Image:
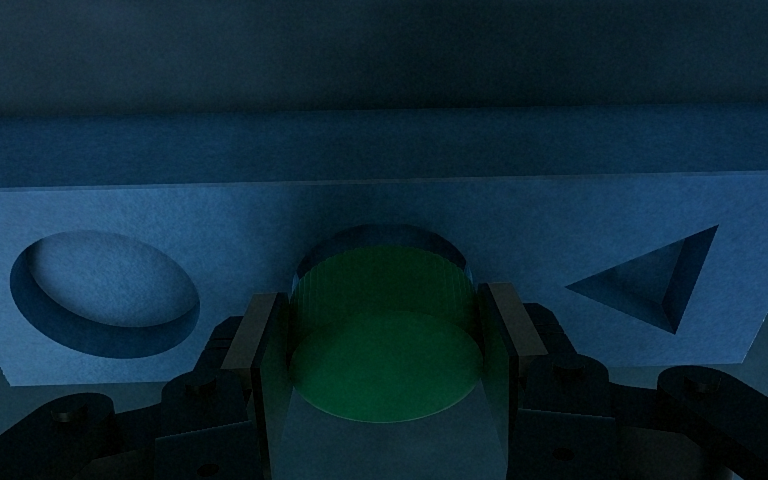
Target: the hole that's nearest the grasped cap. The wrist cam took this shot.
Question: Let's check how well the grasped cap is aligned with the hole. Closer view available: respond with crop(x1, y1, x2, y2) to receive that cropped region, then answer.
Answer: crop(220, 50, 580, 410)
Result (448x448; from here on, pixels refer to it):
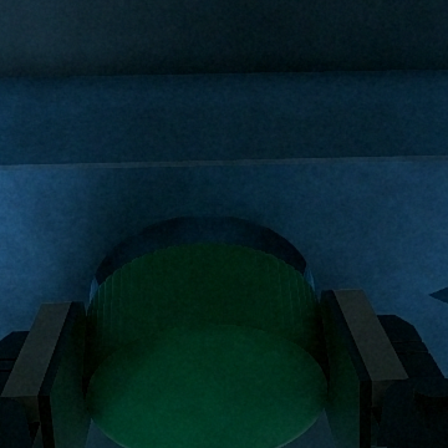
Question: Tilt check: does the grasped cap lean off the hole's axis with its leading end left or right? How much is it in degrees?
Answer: 0°
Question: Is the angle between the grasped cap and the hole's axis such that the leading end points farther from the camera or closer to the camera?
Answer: Closer
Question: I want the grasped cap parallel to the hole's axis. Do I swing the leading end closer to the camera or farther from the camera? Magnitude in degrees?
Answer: 4° farther
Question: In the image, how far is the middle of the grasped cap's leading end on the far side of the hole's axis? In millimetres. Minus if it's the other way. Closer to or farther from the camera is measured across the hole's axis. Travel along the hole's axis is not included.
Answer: -4.3
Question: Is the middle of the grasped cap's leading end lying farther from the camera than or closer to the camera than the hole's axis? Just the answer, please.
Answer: Closer
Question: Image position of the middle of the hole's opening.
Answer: (202, 301)
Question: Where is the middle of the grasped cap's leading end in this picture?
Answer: (203, 323)
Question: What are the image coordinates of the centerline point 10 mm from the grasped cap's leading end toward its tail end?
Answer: (205, 369)
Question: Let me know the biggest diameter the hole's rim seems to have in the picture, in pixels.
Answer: 224
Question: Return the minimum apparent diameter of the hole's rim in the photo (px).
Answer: 159
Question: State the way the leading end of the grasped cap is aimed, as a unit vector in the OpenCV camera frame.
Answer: [-0.04, -0.71, 0.70]
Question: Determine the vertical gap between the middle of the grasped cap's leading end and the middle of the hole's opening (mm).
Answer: 10.0
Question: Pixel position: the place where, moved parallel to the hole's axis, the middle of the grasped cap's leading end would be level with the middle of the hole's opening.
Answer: (201, 285)
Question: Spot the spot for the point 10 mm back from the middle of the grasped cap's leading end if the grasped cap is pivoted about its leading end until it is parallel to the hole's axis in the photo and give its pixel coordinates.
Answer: (206, 366)
